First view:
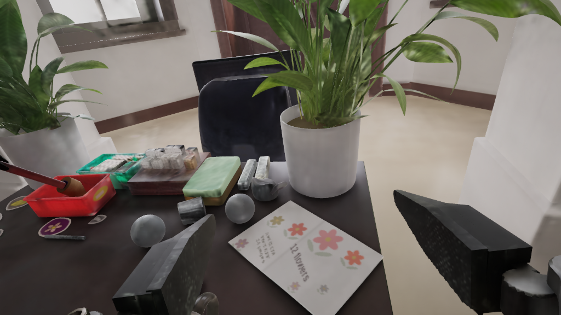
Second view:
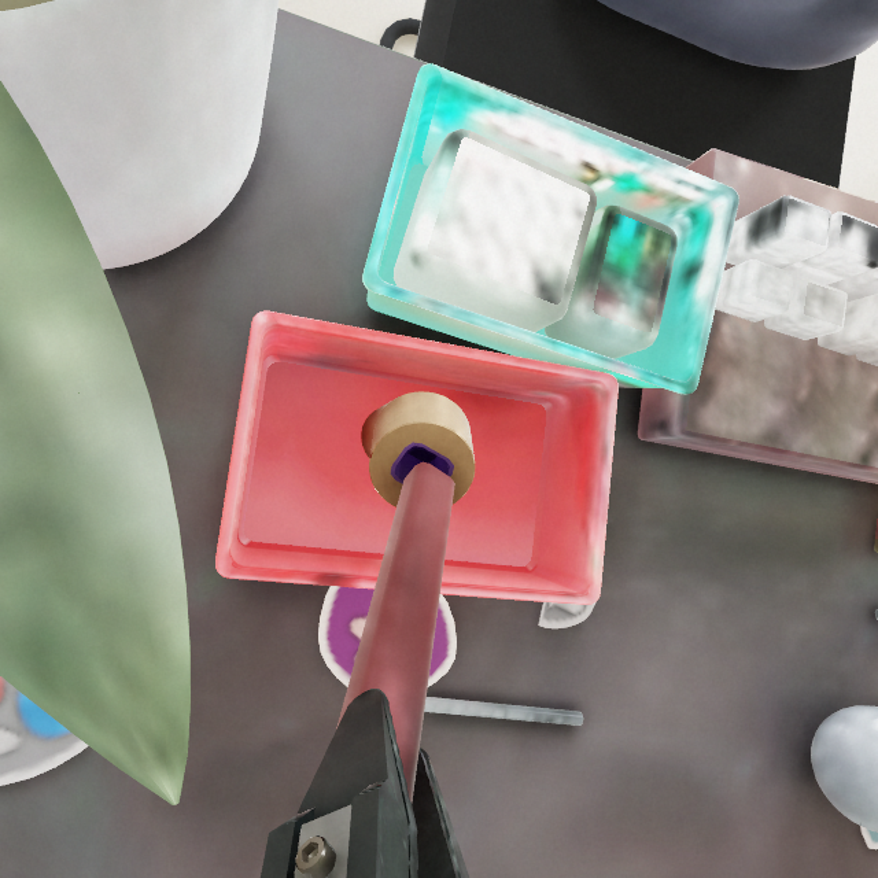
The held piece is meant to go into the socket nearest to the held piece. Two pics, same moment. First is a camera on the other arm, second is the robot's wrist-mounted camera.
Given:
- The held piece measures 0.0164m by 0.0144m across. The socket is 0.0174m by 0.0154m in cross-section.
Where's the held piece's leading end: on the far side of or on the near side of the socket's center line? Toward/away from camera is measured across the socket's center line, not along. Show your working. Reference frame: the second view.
The second view: leading end at [428, 484], socket at [422, 469]
The first view: leading end at [62, 185], socket at [63, 184]
Let g be the gap along the axis, d the offset away from the second view's camera, and s the offset to the right in the second view
s ≈ 2.3 mm
In the second view it looks 5.3 mm out along the axis: 0.5 g + 0.86 d - 0.01 s = 5.3
In the first view it looks 0.1 mm out along the axis: 0.85 g - 0.29 d - 0.44 s = 0.1
Solving: g = 2.9 mm, d = 4.5 mm
=> far side
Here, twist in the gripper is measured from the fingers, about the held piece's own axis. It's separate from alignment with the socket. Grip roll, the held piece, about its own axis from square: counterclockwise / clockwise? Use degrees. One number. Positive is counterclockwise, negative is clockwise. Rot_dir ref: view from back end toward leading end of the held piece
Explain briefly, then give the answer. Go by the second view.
Across its leading end, its midline runs from [409, 472] to [447, 496]
Square in the fingers, that would run from [418, 466] to [438, 502]
So it's rolled about 28° counterclockwise
=> 28
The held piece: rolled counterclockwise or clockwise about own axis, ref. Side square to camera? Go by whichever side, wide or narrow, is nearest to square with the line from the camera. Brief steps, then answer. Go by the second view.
Across its leading end, its midline runs from [409, 472] to [447, 496]
Square to the camera, that would run from [406, 479] to [451, 489]
So it's rolled about 25° clockwise
=> clockwise
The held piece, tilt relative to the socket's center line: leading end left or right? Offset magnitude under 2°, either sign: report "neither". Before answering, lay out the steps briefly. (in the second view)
Leading end at [428, 484]
50 mm back along its center line: [410, 573]
If it were straight, that would be at [430, 575]
The difference has a component of 20.0 px left
At about 3.46 px/mm, that's 20.0 / 3.46 = 5.8 mm
Its back end leans asin(5.8 / 50) = 7° that way, so its leading end points right
=> right
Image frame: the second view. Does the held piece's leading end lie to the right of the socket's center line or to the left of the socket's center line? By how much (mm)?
2.3 mm right
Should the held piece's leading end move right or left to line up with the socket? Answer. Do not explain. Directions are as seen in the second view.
left
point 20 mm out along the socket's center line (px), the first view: [54, 181]
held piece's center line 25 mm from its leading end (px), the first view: [50, 181]
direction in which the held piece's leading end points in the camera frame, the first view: [0.39, 0.42, 0.82]
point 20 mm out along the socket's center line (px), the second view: [422, 500]
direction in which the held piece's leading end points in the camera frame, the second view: [0.09, -0.45, 0.89]
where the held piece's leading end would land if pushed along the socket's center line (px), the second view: [428, 480]
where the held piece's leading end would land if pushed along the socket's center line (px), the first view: [64, 185]
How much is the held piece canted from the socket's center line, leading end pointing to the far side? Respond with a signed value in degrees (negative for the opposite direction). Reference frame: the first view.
-6
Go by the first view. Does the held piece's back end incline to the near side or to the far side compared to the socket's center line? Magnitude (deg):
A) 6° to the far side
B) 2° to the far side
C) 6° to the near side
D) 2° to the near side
A
